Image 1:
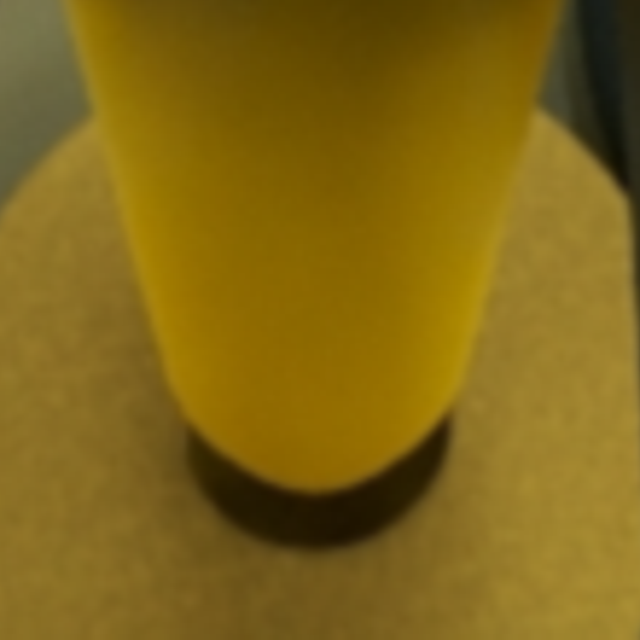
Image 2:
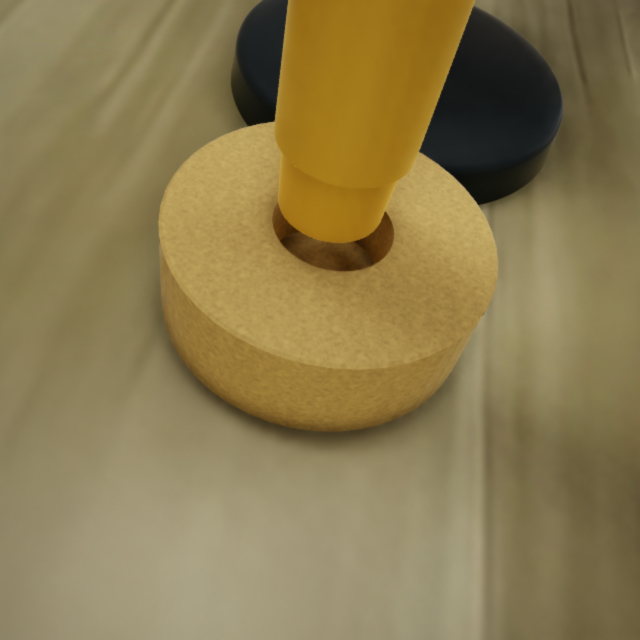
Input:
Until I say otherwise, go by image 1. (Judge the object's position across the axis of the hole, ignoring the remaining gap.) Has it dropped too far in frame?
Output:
No
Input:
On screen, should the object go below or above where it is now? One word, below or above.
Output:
below
